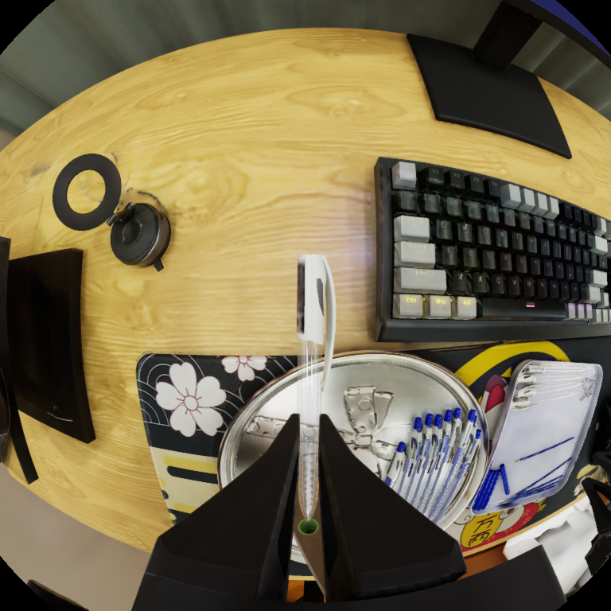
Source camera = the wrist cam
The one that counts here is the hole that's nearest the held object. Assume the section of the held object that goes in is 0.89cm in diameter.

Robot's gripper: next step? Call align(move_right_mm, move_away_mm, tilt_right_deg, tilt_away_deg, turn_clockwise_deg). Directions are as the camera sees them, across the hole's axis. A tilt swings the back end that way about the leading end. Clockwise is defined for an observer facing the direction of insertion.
align(-0.7, 4.9, -6, -8, 0)
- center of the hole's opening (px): [308, 526]
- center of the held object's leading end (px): [307, 518]
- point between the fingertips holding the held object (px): [309, 424]
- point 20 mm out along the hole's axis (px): [305, 512]
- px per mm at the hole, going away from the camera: 1.4
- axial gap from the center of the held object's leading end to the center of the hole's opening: 21 mm
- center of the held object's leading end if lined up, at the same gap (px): [305, 511]
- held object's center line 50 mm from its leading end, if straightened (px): [297, 465]
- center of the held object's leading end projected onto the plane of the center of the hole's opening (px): [311, 533]
